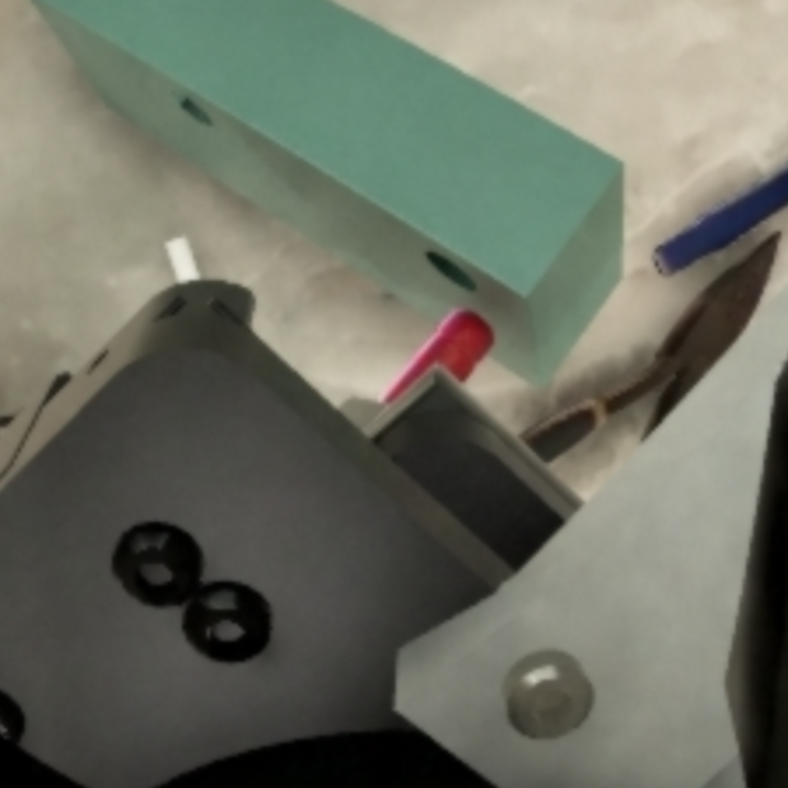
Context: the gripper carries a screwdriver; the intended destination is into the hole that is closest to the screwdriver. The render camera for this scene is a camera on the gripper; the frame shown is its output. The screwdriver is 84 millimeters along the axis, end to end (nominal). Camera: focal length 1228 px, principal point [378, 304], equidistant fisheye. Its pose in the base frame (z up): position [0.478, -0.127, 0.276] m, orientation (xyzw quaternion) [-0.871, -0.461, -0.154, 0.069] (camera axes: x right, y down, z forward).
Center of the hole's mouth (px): [451, 271]
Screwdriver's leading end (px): [481, 317]
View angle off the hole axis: 76°
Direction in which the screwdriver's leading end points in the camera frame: [0.63, -0.76, 0.12]
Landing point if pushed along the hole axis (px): [490, 305]

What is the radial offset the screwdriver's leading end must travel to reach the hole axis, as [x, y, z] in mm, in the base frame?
[-7.8, -2.3, -0.6]

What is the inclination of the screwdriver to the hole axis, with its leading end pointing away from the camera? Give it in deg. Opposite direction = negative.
-4

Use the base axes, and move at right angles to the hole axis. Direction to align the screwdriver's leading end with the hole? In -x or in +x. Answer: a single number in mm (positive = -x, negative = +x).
7.8

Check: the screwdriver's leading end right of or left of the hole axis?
Right

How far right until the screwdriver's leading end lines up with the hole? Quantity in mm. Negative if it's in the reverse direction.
-7.9

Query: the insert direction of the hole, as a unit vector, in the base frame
[-0.29, 0.96, 0.00]

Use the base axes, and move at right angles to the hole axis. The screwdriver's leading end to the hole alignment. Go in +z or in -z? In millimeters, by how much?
-z, 0.6 mm
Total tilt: 5°
